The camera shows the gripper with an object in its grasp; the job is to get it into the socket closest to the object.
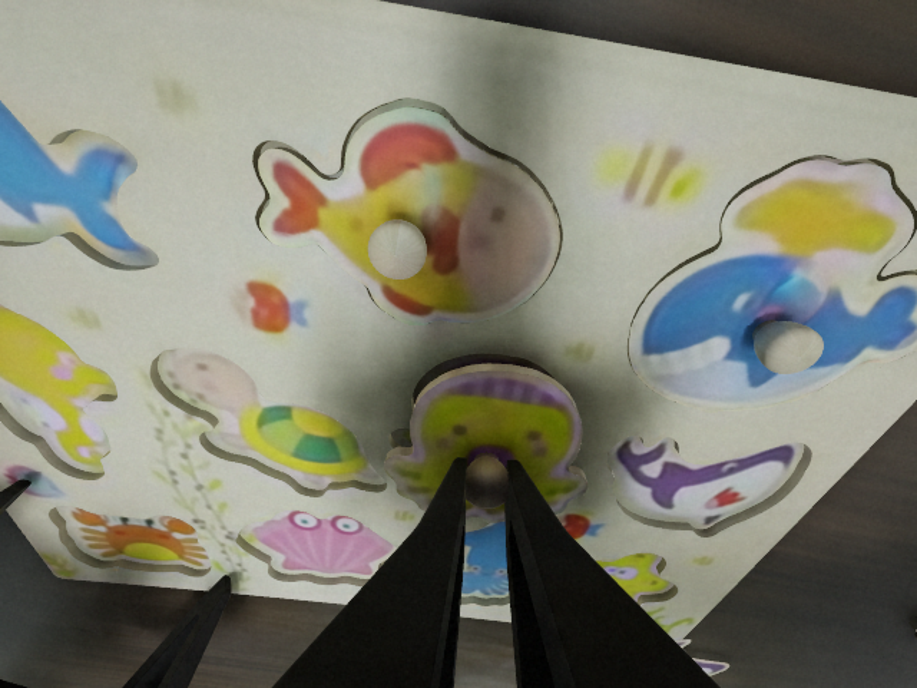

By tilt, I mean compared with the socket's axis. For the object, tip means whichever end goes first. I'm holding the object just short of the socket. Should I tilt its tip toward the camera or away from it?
Toward the camera.
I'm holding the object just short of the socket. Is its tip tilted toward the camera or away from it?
Away from the camera.
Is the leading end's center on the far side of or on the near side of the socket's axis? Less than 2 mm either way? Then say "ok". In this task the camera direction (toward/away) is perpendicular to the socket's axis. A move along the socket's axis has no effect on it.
Near side
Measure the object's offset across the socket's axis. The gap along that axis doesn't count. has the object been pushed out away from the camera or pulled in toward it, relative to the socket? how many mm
pulled in toward the camera, 4.9 mm
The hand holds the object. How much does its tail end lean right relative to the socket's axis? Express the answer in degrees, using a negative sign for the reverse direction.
-1
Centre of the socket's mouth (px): (484, 434)
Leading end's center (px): (489, 452)
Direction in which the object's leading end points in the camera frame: [0.04, -0.47, 0.88]
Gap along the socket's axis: 12.5 mm
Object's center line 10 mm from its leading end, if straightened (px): (490, 481)
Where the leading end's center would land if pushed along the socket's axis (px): (487, 422)
